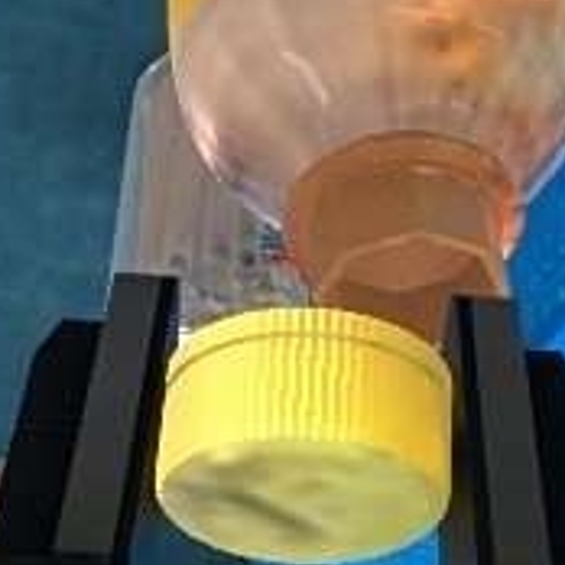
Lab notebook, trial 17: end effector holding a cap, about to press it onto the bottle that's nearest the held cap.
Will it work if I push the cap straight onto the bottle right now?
Not yet. Tilt the cap's back end 5 degrees right and 6 degrees towards the camera, pivoting on its leading end. Shift the cap 12.6 mm right and 15.2 mm away from the camera. Then guide it straight on.
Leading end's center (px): [309, 384]
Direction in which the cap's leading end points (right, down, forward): [0.03, -0.76, 0.64]
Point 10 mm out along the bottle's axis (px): [419, 363]
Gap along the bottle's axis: 22.9 mm
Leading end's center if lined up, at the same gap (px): [430, 454]
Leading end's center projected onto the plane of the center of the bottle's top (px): [299, 226]
